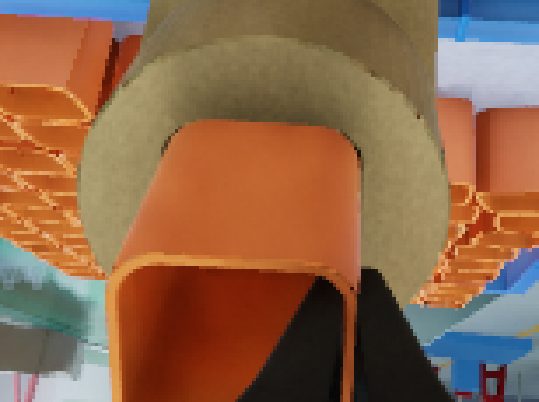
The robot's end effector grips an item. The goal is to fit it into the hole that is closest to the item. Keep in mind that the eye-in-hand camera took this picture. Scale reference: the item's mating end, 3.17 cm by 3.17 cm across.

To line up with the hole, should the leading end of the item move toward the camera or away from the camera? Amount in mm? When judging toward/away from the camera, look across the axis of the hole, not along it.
away, 5.2 mm

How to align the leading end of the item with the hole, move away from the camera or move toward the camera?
away

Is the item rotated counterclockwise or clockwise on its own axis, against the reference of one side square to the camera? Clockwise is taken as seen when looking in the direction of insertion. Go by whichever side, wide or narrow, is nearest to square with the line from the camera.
counterclockwise

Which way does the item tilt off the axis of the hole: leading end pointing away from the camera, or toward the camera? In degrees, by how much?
toward, 1°

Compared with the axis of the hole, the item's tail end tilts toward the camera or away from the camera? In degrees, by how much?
away, 1°
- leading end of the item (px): (263, 199)
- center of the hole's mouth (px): (262, 211)
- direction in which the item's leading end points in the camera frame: [0.02, -0.36, 0.93]
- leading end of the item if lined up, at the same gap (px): (259, 225)
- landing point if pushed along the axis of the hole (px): (266, 186)
